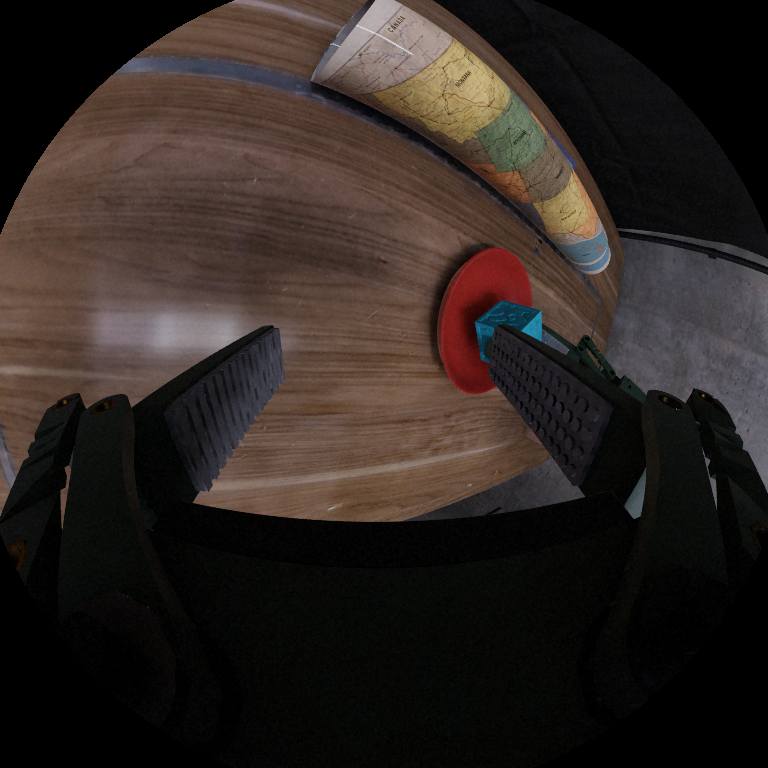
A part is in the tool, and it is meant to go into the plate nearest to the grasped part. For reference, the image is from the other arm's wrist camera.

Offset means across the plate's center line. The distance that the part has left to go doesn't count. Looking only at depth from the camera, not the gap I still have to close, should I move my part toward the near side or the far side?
Toward the far side.

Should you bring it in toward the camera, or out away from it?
Out away from it

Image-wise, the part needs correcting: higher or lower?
Higher

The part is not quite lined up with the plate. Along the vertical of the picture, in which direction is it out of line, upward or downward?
Downward

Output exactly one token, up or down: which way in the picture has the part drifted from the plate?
down

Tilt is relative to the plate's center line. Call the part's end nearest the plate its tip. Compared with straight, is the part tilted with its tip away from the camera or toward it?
It's tilted with its tip toward the camera.

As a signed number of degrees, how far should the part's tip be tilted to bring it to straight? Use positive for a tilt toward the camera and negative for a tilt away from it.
-3°
